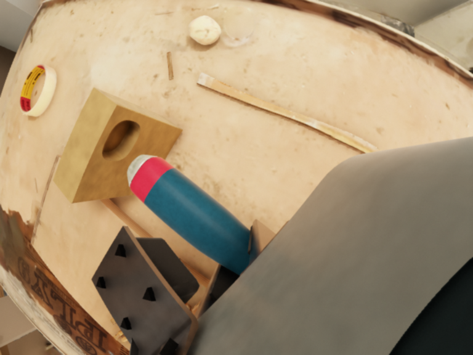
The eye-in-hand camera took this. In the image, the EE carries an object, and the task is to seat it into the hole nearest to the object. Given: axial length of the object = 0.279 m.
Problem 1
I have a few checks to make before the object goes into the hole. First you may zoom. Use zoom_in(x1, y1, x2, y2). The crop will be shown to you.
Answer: zoom_in(70, 90, 260, 280)
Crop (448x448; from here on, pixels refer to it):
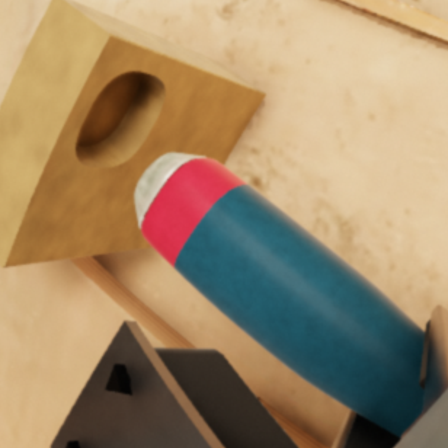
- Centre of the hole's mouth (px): (122, 121)
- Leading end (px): (153, 174)
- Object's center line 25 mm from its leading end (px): (213, 227)
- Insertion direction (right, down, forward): [-0.81, -0.57, 0.16]
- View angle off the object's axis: 68.1°
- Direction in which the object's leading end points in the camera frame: [-0.78, -0.62, 0.02]
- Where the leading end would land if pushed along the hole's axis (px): (112, 138)

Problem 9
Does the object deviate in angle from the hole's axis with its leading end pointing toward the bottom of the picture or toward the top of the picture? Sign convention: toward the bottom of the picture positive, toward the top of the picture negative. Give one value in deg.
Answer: -1.9

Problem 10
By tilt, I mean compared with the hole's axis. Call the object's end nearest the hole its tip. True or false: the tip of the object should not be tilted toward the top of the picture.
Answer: True

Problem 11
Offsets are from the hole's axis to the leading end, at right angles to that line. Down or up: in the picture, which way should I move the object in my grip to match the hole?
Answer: up

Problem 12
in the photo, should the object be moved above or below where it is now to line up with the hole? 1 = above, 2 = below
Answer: 1

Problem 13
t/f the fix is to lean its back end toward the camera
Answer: true

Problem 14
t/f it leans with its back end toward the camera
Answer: false
